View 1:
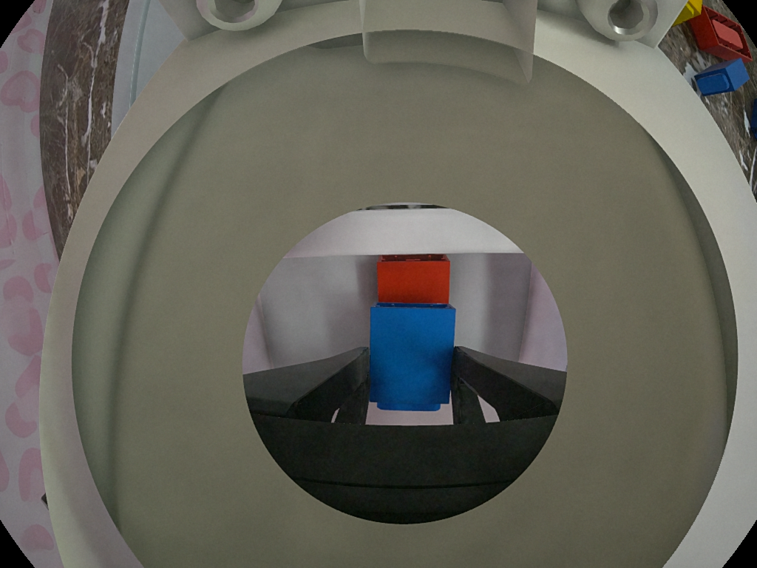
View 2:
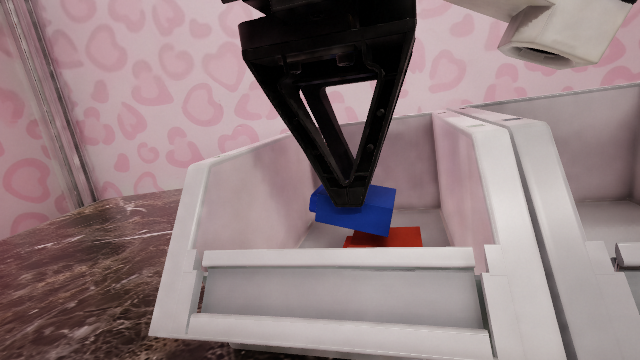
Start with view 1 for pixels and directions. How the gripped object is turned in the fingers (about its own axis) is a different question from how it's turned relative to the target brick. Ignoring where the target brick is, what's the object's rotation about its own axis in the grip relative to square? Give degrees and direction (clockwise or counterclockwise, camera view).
1.9° clockwise
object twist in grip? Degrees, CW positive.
+1.9°
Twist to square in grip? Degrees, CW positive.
-1.9°
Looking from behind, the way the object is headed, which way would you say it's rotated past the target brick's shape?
Clockwise.
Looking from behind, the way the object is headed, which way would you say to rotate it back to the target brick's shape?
Counterclockwise.
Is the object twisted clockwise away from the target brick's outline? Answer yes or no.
Yes
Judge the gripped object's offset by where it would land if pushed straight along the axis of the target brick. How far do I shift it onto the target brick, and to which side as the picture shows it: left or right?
2.3 mm to the right
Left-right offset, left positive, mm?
2.3 mm
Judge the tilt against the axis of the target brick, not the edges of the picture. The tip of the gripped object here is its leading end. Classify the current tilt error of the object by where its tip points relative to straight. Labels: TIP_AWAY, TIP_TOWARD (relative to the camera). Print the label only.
TIP_AWAY
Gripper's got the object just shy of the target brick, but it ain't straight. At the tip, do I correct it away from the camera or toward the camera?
Toward
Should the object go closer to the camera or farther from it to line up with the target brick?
Closer
